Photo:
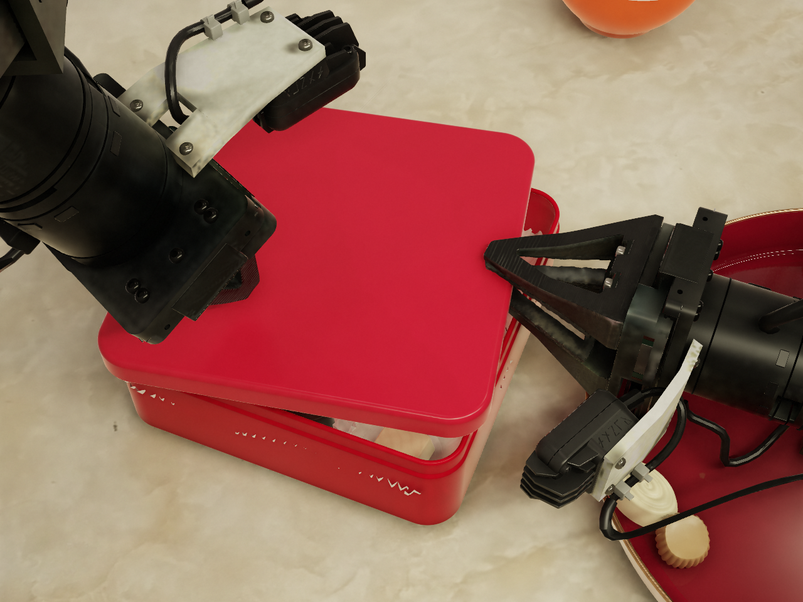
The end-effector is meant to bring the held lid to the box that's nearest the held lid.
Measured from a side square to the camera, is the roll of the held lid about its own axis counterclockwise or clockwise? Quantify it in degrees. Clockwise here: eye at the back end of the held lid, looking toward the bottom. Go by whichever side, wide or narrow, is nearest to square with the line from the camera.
17 degrees clockwise
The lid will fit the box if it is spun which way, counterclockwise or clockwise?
clockwise
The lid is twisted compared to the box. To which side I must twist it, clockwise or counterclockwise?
Clockwise
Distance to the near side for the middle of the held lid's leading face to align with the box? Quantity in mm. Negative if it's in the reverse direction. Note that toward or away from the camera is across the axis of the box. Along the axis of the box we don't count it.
2
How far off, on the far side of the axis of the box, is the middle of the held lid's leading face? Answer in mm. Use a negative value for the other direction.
2
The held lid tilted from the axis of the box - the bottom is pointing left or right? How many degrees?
1 degree right
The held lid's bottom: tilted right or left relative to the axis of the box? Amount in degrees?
1 degree right
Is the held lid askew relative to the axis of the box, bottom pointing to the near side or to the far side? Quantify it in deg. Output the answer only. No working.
1 degree to the near side
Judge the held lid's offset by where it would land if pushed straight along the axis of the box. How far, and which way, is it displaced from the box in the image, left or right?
8 mm left
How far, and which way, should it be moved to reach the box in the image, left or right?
8 mm right
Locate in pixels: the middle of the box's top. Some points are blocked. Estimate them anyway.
(347, 269)
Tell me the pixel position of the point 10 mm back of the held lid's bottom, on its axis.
(330, 243)
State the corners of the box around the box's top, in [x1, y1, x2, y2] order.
[100, 109, 568, 475]
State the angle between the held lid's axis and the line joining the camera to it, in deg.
40
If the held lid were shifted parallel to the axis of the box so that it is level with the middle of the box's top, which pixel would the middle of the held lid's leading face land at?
(332, 267)
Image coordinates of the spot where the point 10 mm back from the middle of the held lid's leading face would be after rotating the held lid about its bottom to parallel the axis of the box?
(330, 244)
